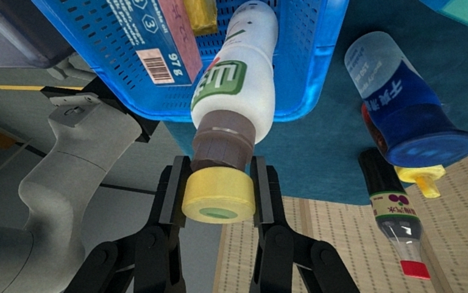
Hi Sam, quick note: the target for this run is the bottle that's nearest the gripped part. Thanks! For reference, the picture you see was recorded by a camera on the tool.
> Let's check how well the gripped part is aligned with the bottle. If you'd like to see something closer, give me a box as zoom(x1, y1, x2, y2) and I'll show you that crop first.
zoom(190, 130, 300, 240)
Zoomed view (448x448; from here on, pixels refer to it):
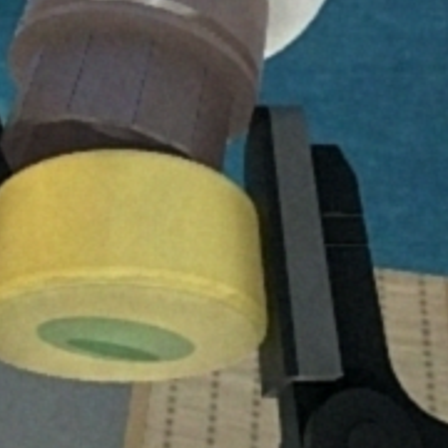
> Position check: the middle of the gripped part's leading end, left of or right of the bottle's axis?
Right
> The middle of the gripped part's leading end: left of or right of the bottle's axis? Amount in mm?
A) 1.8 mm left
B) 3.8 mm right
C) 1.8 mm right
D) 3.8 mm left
B
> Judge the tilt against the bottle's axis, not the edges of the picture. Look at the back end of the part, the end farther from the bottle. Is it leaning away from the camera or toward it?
Toward it
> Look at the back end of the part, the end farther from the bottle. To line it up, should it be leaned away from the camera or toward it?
Away
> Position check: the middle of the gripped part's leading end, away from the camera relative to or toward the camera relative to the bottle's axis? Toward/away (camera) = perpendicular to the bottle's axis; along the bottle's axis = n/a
Away
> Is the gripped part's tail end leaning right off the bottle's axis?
Yes
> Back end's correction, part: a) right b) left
b
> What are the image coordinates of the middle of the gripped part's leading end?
[124, 219]
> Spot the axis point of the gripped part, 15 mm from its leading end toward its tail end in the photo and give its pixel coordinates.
[119, 319]
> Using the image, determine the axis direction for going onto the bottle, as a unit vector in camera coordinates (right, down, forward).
[0.17, -0.81, 0.56]
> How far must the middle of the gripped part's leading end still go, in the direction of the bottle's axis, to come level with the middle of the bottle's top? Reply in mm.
5.4 mm
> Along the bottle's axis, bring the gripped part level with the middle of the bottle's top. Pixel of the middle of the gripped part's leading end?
[132, 186]
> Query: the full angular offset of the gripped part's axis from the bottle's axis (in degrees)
11.9°
